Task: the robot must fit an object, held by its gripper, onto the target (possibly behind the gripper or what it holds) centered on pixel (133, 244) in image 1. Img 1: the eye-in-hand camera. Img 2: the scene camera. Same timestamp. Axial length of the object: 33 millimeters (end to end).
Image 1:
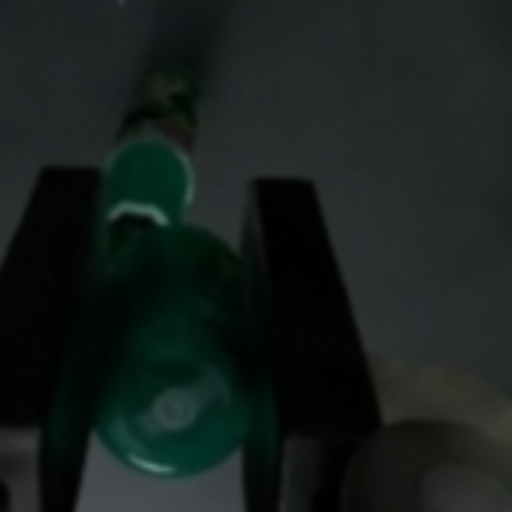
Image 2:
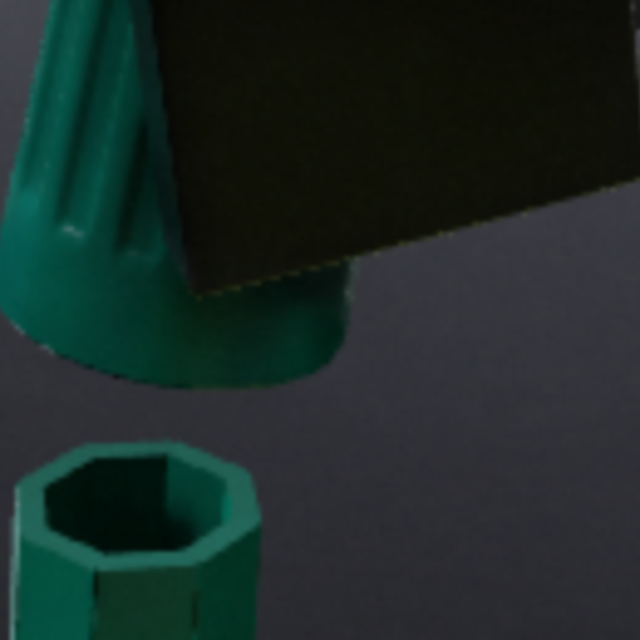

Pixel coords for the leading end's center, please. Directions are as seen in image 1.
(177, 289)

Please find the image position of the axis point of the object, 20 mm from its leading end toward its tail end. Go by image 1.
(176, 348)

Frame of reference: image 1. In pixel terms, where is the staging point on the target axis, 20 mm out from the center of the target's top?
(118, 306)

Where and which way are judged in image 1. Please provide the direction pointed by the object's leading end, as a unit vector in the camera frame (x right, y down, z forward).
[-0.05, -0.13, 0.99]

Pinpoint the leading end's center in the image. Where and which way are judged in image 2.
(171, 305)

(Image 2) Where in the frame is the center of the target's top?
(138, 502)

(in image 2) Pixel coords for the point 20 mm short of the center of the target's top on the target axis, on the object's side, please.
(154, 138)

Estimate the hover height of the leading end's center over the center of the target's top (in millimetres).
14.2

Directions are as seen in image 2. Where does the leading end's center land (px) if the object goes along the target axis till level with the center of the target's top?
(158, 573)

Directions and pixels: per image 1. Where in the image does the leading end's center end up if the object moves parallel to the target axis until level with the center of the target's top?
(180, 248)

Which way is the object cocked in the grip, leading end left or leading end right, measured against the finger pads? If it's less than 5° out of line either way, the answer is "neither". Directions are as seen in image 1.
neither

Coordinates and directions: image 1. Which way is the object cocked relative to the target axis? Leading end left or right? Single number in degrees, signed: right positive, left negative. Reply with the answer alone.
0

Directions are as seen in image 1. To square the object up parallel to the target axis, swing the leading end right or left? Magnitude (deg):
0°

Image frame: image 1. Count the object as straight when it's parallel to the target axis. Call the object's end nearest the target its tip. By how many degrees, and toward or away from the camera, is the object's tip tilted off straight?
8 degrees, away from the camera.
